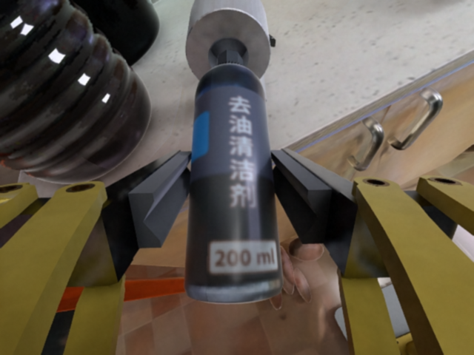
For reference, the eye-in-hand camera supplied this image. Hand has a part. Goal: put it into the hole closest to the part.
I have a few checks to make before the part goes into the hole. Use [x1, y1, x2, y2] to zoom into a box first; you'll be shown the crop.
[140, 0, 350, 210]
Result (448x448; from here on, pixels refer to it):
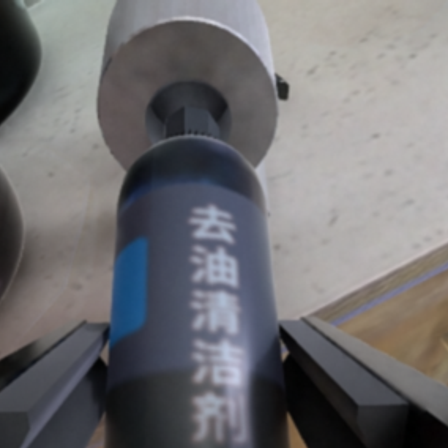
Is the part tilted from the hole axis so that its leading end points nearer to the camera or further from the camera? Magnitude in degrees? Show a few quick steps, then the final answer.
If it were straight, the part would be seen about 34° from end-on
It's seen about 40° from end-on
Its back end leans 40 - 34 = 6° further from the camera, so its leading end points nearer to the camera
So: 6° nearer
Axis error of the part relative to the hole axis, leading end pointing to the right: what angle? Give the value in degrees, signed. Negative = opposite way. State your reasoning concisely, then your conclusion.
Leading end at [190, 132]
50 mm back along its center line: [193, 246]
If it were straight, that would be at [191, 235]
The difference has a component of 1.7 px to the right
At about 3.14 px/mm, that's 1.7 / 3.14 = 0.5 mm
Its back end leans asin(0.5 / 50) = 1° that way, so its leading end points to the left
So: -1
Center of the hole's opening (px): [188, 124]
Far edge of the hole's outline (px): [188, 163]
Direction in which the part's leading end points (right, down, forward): [-0.03, -0.94, 0.35]
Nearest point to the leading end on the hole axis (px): [188, 133]
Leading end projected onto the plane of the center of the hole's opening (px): [190, 124]
